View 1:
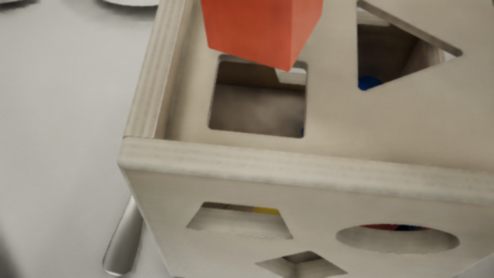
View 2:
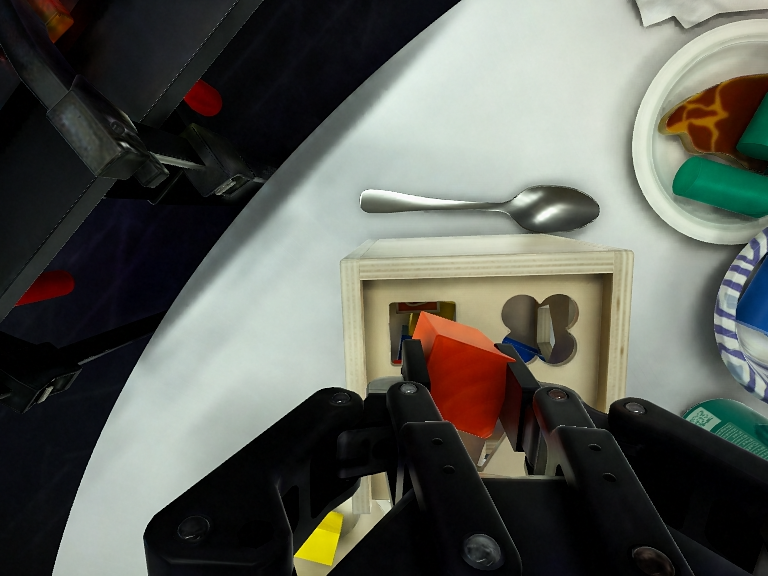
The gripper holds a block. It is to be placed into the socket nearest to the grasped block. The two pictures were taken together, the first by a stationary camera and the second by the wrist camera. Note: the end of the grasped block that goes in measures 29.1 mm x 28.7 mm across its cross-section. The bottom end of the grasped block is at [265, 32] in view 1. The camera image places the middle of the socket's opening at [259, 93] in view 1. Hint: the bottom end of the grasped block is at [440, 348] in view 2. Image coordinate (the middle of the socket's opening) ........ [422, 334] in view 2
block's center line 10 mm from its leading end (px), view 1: [265, 8]
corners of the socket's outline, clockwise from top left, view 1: [219, 53], [308, 62], [305, 138], [206, 128]
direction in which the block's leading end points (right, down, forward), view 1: [0.06, 0.56, 0.83]
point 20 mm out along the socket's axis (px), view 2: [424, 345]
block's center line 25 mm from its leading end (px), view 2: [448, 361]
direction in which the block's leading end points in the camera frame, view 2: [0.00, -0.08, 1.00]
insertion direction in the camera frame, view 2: [0.05, -0.17, 0.98]
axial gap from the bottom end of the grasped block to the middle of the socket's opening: 25 mm
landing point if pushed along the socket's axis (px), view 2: [437, 334]
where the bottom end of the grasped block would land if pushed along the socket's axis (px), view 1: [261, 78]
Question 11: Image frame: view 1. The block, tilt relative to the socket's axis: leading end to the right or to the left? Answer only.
right
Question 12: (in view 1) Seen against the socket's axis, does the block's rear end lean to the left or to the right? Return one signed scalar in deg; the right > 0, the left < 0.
-5
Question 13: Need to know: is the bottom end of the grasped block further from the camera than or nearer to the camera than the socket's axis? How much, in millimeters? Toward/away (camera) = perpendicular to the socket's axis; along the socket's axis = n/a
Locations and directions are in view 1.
further, 7 mm
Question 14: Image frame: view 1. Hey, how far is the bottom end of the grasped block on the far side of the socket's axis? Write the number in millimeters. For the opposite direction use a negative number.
7
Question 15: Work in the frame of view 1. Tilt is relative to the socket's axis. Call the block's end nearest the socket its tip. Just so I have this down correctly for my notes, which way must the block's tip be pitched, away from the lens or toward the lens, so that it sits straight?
Away
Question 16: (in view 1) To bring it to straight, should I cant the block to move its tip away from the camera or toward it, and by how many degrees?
Tip away from the camera, 4°
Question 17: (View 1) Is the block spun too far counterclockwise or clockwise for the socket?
Clockwise
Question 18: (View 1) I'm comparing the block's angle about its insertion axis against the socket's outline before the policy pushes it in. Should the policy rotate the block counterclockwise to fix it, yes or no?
Yes.
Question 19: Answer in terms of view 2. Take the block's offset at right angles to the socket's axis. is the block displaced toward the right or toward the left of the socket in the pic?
toward the right
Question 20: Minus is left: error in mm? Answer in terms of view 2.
7 mm
